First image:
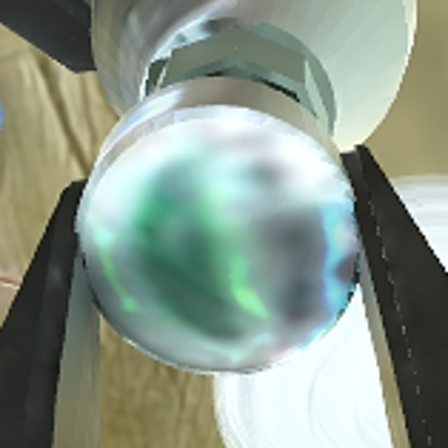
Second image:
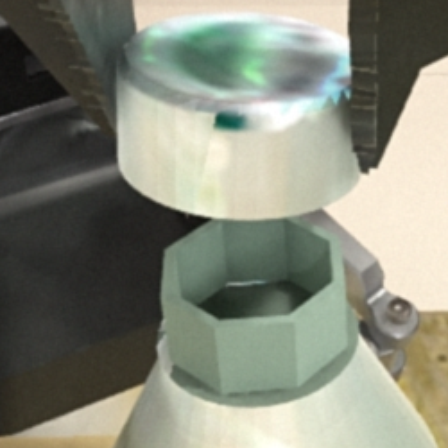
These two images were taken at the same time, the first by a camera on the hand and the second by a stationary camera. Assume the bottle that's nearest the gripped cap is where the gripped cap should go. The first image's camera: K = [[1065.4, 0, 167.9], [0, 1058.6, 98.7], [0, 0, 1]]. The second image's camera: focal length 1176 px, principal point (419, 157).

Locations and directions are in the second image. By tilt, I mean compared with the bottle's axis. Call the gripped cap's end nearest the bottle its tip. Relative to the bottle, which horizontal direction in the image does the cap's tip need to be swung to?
Right

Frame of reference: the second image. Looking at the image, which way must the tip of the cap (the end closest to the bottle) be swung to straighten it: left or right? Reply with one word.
right

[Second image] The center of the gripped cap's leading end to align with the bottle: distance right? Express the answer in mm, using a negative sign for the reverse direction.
0.3

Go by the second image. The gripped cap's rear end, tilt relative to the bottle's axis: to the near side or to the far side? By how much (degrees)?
6 degrees to the far side

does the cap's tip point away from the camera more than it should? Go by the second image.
no

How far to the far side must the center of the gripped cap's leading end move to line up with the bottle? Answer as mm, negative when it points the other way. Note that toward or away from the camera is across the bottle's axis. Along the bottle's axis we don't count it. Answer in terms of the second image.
-0.6

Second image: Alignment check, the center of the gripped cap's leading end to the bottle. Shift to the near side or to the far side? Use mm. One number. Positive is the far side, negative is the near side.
-0.6
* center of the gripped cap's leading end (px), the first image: (220, 201)
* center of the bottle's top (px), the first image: (231, 145)
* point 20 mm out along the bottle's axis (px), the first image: (222, 221)
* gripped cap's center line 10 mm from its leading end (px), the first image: (220, 233)
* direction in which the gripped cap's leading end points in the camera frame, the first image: [0.05, -0.26, 0.96]
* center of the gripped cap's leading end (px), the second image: (242, 161)
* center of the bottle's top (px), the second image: (253, 265)
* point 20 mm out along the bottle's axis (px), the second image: (242, 137)
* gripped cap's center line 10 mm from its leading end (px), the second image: (245, 88)
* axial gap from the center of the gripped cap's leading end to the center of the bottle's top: 16.0 mm
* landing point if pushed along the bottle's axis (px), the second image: (250, 262)
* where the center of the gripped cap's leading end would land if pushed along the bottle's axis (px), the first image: (227, 142)
